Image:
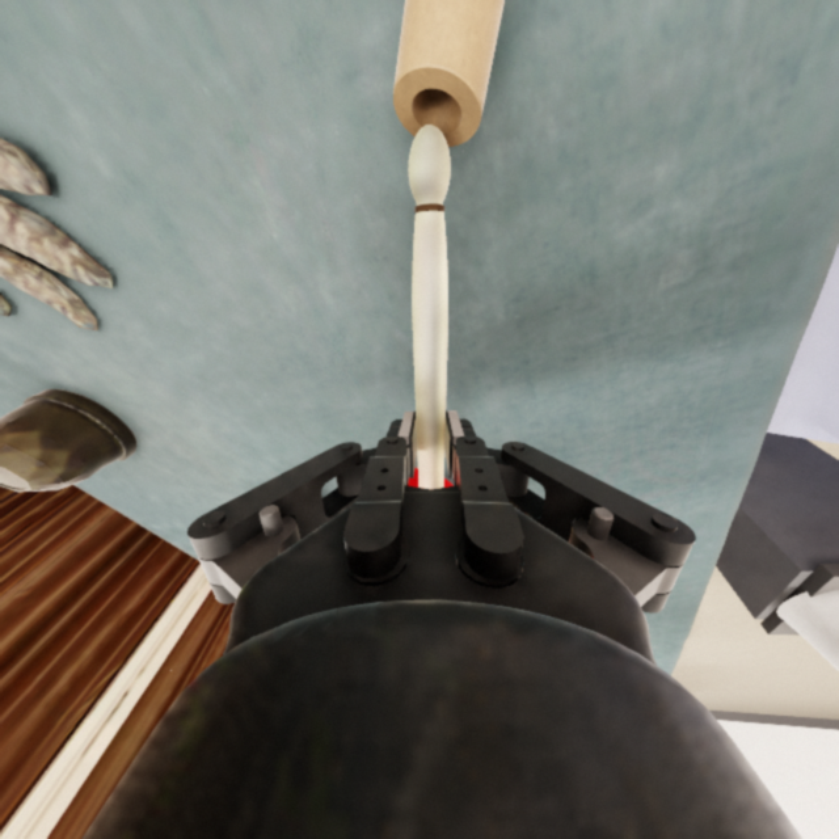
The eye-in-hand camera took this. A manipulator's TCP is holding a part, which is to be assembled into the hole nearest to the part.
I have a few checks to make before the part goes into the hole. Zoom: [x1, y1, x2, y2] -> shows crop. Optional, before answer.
[270, 0, 570, 300]
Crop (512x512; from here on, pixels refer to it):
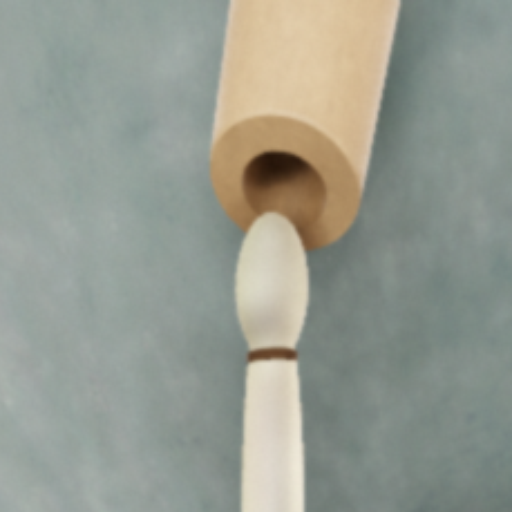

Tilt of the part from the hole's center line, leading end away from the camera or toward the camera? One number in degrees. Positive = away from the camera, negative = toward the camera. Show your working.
If it were straight, the part would be seen about 57° from end-on
It's seen about 73° from end-on
Its rear end leans 73 - 57 = 16° away from the camera, so its leading end points toward the camera
So: -16

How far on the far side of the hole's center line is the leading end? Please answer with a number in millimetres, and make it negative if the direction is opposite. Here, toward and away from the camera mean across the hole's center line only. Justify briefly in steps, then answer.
Leading end at (271, 214), hole at (284, 193)
Gap along the axis ≈ 1.6 mm
Pushed straight in, it lands at (273, 203)
Its miss has a component of 13.6 px away from the camera
Scale that way ≈ 4.33 px/mm
Offset = 13.6 / 4.33 = 3.1 mm
So: 3.1

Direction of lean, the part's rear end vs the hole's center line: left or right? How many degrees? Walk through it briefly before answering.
Leading end at (271, 214)
50 mm back along its center line: (273, 495)
If it were straight, that would be at (227, 487)
The difference has a component of 48.7 px right
At about 4.24 px/mm, that's 48.7 / 4.24 = 11.5 mm
Its rear end leans asin(11.5 / 50) = 13° that way, so its leading end points left
So: Right, 13 deg

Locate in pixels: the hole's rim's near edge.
(291, 153)

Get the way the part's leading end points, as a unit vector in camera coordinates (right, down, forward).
[-0.03, -0.86, -0.51]

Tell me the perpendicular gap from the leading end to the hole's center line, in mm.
3.6 mm
